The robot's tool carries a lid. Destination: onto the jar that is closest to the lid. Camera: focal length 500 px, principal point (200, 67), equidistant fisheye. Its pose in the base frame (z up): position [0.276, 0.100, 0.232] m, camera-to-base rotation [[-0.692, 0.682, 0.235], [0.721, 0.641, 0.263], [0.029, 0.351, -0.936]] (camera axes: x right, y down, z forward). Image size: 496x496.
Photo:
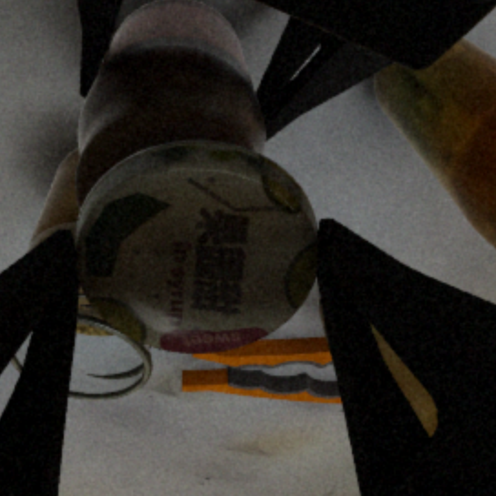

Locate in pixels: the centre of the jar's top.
(168, 203)

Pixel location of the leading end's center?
(196, 248)

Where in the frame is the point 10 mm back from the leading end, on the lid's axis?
(197, 273)

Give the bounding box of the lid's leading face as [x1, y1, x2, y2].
[77, 137, 316, 334]

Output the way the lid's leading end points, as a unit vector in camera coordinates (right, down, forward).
[-0.02, -0.24, 0.97]

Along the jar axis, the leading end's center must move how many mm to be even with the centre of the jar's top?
18.6 mm

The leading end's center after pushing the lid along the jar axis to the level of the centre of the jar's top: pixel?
(195, 204)

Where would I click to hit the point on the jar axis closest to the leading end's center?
(166, 247)

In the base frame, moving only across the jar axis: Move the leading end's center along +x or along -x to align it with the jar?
+x

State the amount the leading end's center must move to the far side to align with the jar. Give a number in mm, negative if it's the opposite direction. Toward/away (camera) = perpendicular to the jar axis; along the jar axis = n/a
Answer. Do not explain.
-0.3

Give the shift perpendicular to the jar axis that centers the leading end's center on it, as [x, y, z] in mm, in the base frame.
[4.8, -5.6, 0.0]

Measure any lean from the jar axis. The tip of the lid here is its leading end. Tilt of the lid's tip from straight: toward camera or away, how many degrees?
Away, 7°

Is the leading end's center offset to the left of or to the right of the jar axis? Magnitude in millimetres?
Right, 7.3 mm

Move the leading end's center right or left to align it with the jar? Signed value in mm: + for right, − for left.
-7.3

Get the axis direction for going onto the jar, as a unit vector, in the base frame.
[0.00, 0.00, -1.00]

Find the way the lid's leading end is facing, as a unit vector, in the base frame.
[0.08, 0.08, -0.99]

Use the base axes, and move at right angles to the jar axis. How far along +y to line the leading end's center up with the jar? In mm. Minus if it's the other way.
-5.6

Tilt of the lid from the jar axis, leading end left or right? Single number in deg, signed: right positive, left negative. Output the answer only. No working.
1

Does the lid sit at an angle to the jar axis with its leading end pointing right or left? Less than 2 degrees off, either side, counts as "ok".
ok
